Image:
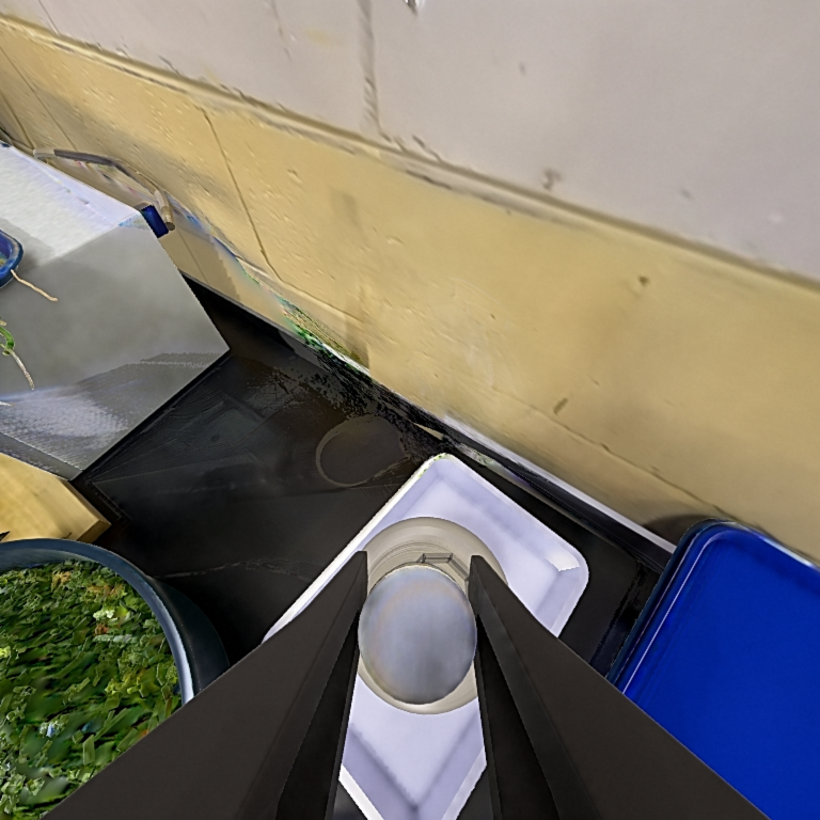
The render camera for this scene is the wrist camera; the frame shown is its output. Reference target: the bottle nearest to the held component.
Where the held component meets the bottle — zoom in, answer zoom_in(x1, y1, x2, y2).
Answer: zoom_in(300, 530, 540, 770)
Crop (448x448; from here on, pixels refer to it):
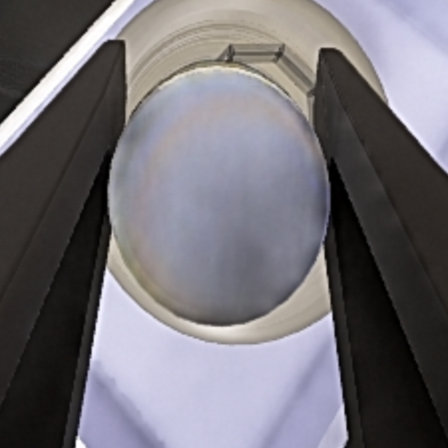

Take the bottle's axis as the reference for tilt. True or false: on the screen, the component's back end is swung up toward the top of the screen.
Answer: False

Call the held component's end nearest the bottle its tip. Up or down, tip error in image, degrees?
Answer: Up 4°

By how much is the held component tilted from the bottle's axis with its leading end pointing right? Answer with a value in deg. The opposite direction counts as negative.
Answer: 1

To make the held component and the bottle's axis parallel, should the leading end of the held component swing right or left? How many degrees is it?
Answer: left, 1°

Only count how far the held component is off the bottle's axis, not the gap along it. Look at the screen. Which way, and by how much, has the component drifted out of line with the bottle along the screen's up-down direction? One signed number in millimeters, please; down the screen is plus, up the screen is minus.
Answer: +9 mm

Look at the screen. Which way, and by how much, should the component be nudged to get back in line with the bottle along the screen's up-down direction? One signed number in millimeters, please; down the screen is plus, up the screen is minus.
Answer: -9 mm

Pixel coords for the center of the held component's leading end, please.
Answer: (217, 176)

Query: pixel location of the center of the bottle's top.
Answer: (260, 116)

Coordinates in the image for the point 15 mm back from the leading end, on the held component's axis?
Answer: (218, 185)

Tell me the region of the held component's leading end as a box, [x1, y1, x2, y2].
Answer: [113, 63, 322, 306]

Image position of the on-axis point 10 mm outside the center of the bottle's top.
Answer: (265, 111)

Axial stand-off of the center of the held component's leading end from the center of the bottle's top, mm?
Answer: Unclear from nearly end-on: about 0 to 10 mm. A side view would settle it.

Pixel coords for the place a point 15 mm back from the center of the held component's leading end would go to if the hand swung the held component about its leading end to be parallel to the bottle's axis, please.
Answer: (220, 176)

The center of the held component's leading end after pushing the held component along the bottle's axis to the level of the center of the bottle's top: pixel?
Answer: (216, 175)

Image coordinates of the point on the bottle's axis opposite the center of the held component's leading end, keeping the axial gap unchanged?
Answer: (264, 112)
